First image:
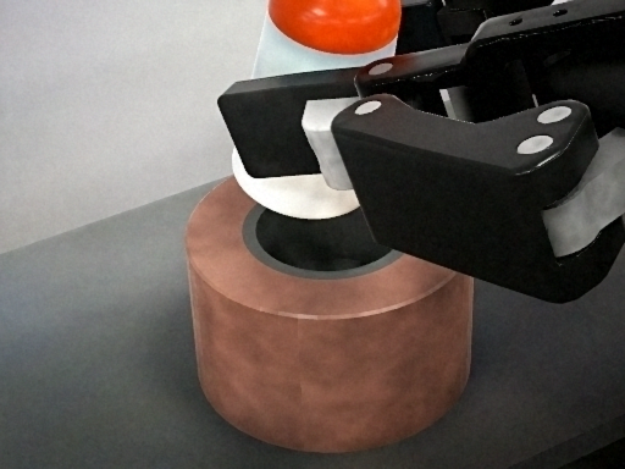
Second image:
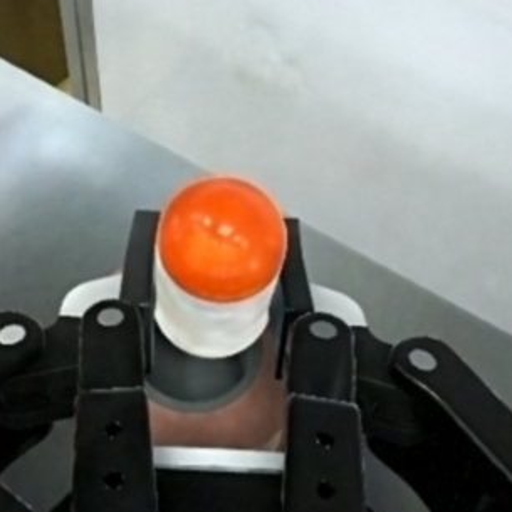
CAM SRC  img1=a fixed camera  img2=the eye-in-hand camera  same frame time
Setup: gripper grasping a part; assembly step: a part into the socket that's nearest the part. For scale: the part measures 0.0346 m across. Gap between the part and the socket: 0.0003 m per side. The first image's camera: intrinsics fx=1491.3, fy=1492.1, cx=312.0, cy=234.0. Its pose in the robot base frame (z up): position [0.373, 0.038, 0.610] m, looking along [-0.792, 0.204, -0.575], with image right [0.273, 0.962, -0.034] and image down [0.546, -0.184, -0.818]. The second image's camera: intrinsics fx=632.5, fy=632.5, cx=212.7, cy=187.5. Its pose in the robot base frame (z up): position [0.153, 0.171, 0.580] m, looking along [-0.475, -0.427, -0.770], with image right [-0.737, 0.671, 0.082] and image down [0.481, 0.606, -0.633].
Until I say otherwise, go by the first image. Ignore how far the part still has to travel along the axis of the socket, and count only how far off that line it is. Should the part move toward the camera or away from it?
toward
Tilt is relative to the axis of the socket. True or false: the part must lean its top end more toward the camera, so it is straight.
False
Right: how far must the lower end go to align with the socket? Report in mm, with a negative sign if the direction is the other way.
5.9
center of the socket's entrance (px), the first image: (329, 227)
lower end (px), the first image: (302, 174)
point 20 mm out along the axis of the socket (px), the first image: (327, 156)
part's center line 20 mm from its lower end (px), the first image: (315, 108)
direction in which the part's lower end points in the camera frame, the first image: [-0.15, 0.73, 0.67]
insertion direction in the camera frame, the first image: [0.03, 0.82, 0.57]
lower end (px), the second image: (211, 299)
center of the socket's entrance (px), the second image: (193, 342)
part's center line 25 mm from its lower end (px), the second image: (216, 271)
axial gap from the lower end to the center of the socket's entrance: 9.8 mm
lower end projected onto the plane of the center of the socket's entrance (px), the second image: (209, 315)
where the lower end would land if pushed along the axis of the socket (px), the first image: (304, 208)
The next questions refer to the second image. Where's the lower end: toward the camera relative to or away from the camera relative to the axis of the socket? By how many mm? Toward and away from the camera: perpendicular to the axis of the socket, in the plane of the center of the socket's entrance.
away, 9.6 mm
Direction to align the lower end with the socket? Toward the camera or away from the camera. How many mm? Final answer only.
toward, 9.6 mm
